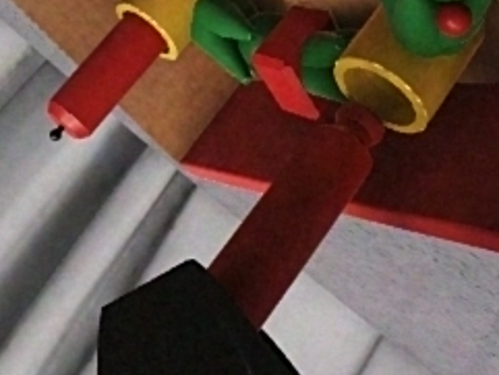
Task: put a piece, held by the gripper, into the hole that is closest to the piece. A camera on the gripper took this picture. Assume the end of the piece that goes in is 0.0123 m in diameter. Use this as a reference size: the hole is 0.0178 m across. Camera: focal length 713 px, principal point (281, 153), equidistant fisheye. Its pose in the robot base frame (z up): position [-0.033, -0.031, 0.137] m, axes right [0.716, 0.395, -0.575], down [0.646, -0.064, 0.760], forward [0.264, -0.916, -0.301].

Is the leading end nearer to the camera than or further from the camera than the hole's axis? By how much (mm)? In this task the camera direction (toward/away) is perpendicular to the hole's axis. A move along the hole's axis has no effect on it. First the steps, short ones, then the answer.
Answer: Leading end at (363, 119), hole at (379, 97)
Gap along the axis ≈ 1.2 mm
Pushed straight in, it lands at (366, 115)
Its miss has a component of 22.0 px further from the camera
Scale that way ≈ 1.88 px/mm
Offset = 22.0 / 1.88 = 11.7 mm
So: Further, 11.7 mm
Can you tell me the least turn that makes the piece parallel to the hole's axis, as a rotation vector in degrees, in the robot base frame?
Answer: [8, 3, 0]
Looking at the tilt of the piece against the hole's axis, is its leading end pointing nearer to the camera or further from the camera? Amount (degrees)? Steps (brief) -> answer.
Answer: Leading end at (363, 119)
30 mm back along its center line: (293, 217)
If it were straight, that would be at (289, 221)
The difference has a component of 4.6 px nearer to the camera
At about 1.1 px/mm, that's 4.6 / 1.1 = 4.2 mm
Its rear end leans asin(4.2 / 30) = 8° that way, so its leading end points further from the camera
So: Further, 8 degrees
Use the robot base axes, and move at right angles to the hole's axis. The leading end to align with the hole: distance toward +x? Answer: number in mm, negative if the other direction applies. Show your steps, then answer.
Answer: Move to the right ≈ -0.1 mm, along [0.94, 0.34, 0.00]
Move further from the camera ≈ -11.7 mm, along [0.34, -0.94, 0.00]
x: -0.1 × 0.94 + -11.7 × 0.34 = -4.1 mm
So: -4.1
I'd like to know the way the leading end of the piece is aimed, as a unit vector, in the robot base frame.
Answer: [0.05, -0.13, -0.99]
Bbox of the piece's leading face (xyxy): [341, 99, 386, 137]
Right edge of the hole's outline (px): (413, 122)
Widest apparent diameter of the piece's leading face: 52 px
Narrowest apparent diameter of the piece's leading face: 27 px
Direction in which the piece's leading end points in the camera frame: [0.55, -0.71, 0.43]
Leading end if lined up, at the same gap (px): (376, 101)
